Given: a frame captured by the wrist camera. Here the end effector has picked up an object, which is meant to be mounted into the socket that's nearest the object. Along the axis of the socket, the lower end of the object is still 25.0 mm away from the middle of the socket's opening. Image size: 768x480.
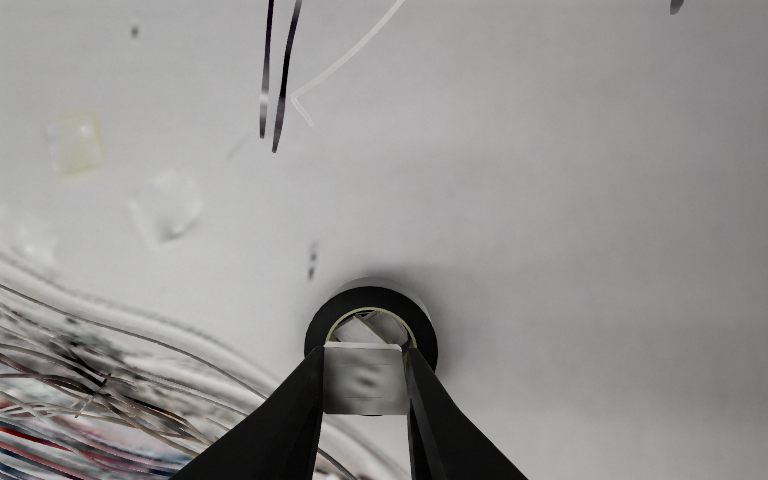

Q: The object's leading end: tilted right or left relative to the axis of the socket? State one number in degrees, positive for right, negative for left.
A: 0
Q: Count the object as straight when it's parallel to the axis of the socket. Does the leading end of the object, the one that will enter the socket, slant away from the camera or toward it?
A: away
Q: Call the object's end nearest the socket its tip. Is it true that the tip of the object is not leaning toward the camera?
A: Yes
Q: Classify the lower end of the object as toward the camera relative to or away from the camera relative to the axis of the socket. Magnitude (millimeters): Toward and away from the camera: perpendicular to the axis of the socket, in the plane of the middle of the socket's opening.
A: 4.5 mm toward
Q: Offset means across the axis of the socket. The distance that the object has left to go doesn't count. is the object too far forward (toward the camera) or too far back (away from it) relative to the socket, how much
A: too far forward, 4.5 mm
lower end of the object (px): (366, 372)
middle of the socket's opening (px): (370, 352)
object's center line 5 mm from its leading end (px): (366, 377)
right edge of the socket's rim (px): (414, 360)
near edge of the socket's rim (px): (377, 310)
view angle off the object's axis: 16 degrees
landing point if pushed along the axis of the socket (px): (371, 342)
